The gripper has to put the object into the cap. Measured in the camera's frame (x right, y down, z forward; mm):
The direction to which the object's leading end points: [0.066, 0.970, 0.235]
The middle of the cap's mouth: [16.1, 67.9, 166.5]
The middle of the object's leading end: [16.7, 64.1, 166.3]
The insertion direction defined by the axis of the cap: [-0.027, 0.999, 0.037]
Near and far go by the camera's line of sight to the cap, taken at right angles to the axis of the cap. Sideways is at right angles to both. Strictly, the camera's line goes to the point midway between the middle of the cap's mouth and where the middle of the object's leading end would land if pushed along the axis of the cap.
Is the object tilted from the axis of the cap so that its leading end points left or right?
Right

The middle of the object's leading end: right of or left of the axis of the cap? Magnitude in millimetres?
0.5 mm right

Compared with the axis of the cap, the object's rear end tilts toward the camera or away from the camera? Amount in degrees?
12 degrees toward
